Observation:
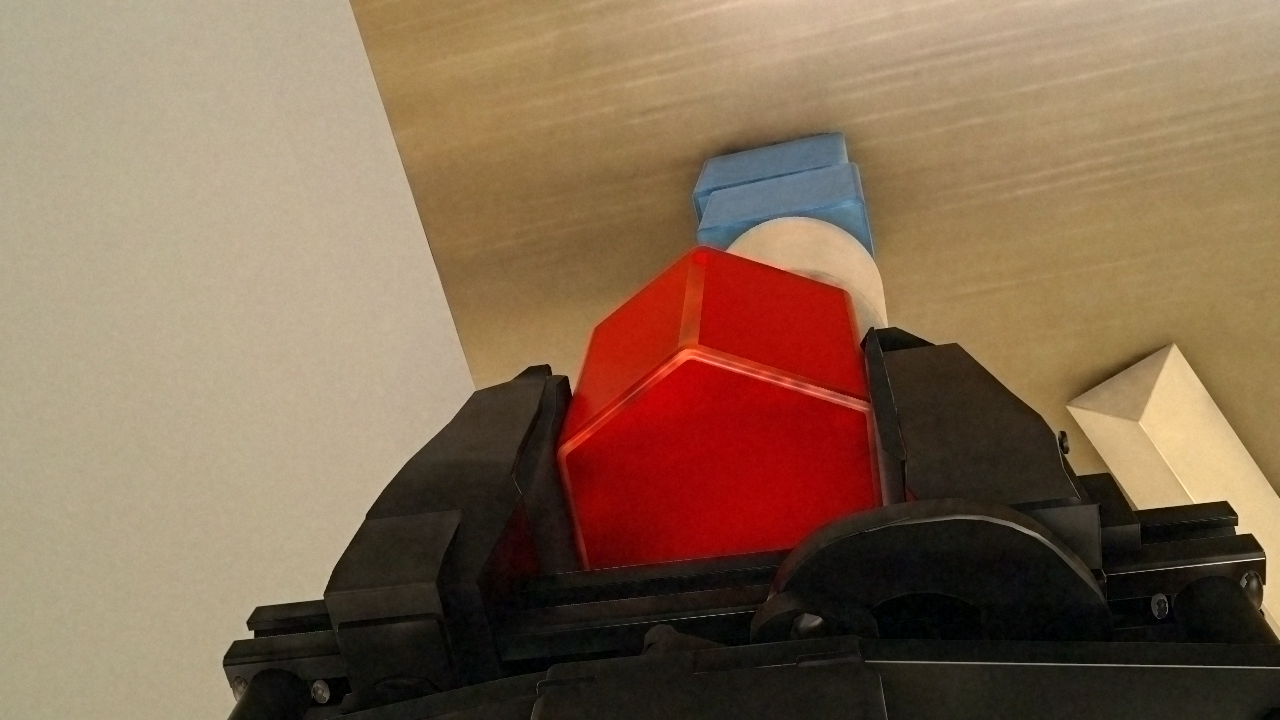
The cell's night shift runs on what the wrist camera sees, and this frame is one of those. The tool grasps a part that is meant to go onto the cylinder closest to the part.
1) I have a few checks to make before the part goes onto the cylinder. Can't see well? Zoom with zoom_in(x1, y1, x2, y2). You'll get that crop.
zoom_in(540, 90, 1010, 560)
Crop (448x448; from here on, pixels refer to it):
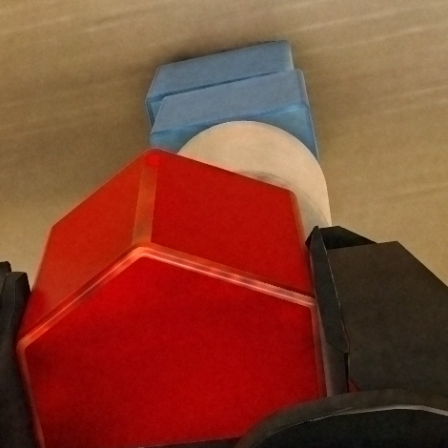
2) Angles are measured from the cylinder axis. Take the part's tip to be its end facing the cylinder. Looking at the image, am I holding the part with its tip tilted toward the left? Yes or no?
Yes
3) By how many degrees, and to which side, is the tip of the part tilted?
3° to the left
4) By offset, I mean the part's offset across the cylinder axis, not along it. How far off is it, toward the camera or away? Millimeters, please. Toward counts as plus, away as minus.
-2 mm
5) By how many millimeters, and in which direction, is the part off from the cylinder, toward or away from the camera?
2 mm away from the camera
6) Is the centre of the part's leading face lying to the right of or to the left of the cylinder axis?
left
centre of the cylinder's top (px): (240, 259)
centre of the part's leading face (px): (180, 273)
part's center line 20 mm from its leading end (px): (177, 330)
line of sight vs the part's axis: 23°
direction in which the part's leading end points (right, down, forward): [0.09, -0.38, 0.92]
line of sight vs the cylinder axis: 22°
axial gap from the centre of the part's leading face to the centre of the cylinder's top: 3 mm
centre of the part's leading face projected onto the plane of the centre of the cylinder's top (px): (181, 265)
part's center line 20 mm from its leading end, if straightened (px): (169, 329)
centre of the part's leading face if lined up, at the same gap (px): (239, 267)
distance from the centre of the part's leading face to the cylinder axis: 9 mm
